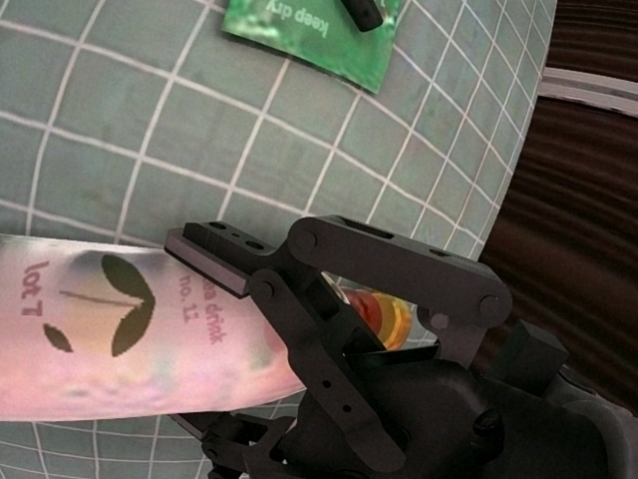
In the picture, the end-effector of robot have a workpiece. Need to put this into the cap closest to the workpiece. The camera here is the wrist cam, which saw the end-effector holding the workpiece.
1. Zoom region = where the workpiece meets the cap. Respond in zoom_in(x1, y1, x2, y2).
zoom_in(140, 120, 470, 450)
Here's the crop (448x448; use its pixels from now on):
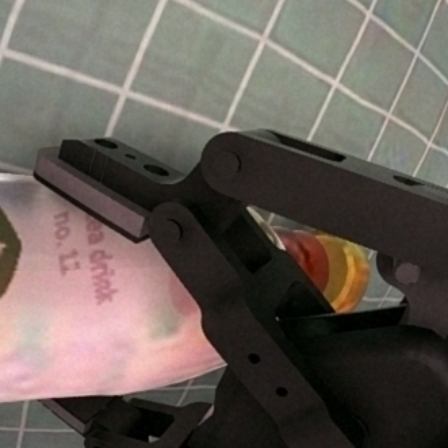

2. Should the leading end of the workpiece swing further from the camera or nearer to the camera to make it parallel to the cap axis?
Nearer

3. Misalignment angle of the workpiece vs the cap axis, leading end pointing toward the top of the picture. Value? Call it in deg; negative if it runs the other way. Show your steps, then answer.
Leading end at (298, 268)
50 mm back along its center line: (211, 278)
If it were straight, that would be at (209, 248)
The difference has a component of 28.7 px toward the bottom of the picture
At about 2.71 px/mm, that's 28.7 / 2.71 = 10.6 mm
Its back end leans asin(10.6 / 50) = 12° that way, so its leading end points toward the top of the picture
Final answer: 12

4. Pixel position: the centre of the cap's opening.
(316, 272)

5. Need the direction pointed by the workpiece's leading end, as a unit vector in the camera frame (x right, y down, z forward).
[0.71, 0.10, 0.69]

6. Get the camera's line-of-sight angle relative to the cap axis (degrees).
39

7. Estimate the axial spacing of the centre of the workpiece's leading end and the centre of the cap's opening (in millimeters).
13.4

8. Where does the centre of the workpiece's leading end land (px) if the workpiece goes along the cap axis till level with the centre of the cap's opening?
(316, 272)
